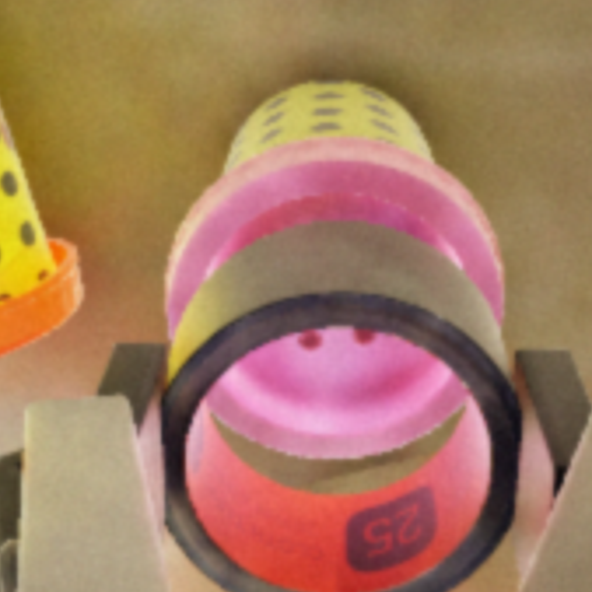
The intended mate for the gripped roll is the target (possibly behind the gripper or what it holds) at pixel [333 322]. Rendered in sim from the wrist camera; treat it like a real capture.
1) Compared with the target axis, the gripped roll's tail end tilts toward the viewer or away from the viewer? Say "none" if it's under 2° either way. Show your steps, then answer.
If it were straight, the gripped roll would be seen about 30° from end-on
It's seen about 25° from end-on
Its tail end leans 30 - 25 = 5° toward the viewer, so its leading end points away from the viewer
So: Toward

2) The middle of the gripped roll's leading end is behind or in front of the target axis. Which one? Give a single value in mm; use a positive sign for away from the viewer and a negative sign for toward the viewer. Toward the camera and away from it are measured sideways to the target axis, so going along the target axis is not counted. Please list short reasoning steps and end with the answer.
Leading end at [335, 378], target at [333, 322]
Gap along the axis ≈ 17.7 mm
Pushed straight on, it lands at [333, 318]
Its miss has a component of 4.7 px toward the viewer
Scale that way ≈ 5.97 px/mm
Offset = 4.7 / 5.97 = 0.8 mm
So: -0.8

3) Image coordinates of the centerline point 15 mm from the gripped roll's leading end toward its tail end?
[335, 427]

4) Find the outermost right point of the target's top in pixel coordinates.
[504, 315]

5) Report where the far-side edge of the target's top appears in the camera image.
[339, 462]

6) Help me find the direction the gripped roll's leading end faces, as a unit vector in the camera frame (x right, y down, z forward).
[0.08, -0.46, 0.88]

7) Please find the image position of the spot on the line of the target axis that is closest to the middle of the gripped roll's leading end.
[336, 383]

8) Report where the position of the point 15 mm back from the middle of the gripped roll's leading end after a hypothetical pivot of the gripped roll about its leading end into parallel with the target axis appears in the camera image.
[337, 437]

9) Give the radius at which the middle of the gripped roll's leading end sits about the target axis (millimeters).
0.8
